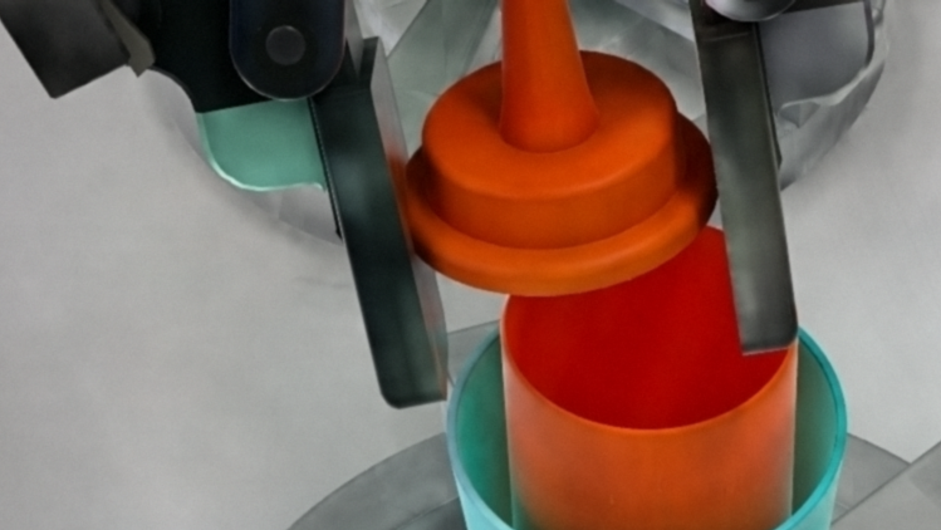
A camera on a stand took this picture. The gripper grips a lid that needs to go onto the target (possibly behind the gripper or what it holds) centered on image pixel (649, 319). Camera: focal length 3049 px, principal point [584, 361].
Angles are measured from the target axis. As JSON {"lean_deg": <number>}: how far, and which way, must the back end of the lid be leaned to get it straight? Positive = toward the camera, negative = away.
{"lean_deg": 8.9}
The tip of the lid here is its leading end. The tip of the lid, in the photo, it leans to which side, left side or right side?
right
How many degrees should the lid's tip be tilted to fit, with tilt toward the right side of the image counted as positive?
-3.1°
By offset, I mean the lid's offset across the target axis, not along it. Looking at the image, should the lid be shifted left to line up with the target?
No
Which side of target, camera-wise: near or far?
Near.
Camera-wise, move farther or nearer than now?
Farther
